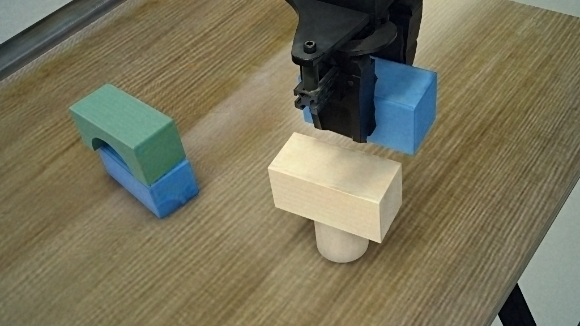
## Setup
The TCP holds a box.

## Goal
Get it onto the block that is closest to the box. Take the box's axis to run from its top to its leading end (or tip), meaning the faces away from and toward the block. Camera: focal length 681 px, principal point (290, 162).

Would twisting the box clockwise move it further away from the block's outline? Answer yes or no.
Yes
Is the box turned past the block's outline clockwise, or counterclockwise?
clockwise
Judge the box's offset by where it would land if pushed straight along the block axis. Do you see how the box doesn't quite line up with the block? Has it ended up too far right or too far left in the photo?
It's ended up too far right.
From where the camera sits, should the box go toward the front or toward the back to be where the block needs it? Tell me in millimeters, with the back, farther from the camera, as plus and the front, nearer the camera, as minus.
-13.4 mm
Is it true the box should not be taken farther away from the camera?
Yes
